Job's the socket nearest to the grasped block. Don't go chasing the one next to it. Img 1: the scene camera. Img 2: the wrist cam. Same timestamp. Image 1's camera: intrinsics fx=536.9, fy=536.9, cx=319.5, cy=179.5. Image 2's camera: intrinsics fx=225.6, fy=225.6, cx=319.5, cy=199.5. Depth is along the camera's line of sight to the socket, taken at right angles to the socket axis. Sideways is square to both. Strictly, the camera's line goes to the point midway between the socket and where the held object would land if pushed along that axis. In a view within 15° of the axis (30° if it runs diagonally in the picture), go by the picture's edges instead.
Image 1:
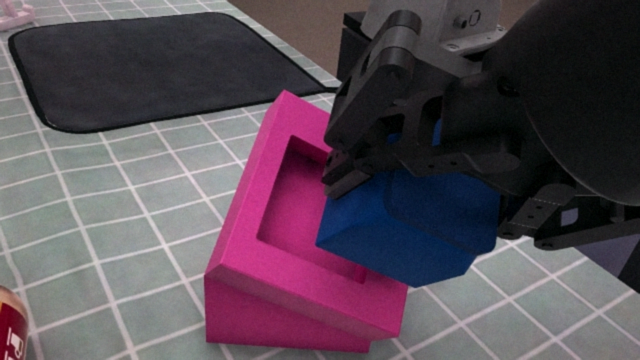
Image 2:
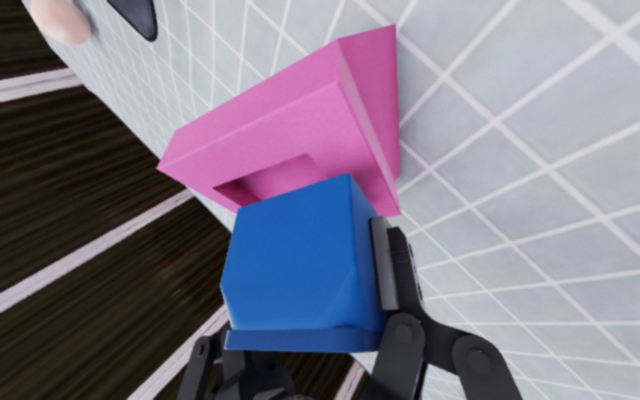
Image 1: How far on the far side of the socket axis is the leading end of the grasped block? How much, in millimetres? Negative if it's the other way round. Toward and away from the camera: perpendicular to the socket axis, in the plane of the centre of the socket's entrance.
14.4
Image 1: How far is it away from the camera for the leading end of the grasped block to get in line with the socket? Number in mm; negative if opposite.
-14.4
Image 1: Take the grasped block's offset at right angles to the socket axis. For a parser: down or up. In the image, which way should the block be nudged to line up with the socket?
up
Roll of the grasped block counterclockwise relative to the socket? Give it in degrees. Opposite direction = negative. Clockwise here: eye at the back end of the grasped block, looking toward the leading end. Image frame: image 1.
1
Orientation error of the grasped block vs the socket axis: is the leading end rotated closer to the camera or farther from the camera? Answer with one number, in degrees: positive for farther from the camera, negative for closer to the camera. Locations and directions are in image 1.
-1
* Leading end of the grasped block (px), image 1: (378, 214)
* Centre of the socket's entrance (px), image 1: (326, 208)
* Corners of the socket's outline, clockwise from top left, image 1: (291, 133), (387, 182), (364, 285), (255, 238)
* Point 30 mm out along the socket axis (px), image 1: (353, 190)
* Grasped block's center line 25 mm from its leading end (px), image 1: (405, 200)
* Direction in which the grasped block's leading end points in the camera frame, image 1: [-0.45, 0.33, 0.83]
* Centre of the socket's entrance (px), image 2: (289, 200)
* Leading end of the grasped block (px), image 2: (318, 219)
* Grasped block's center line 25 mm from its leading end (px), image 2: (318, 264)
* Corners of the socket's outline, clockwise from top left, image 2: (211, 187), (307, 152), (355, 212), (278, 229)
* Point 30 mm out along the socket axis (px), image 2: (284, 245)
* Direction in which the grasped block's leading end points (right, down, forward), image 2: [0.01, -0.85, 0.53]
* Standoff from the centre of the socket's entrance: 18.5 mm
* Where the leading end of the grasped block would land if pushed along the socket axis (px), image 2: (319, 192)
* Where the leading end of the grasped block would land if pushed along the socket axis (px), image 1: (360, 223)
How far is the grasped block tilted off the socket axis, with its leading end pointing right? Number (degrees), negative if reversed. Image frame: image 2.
0
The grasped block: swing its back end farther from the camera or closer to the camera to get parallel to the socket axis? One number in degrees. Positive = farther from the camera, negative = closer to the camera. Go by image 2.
1
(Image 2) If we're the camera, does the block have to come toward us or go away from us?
away from us
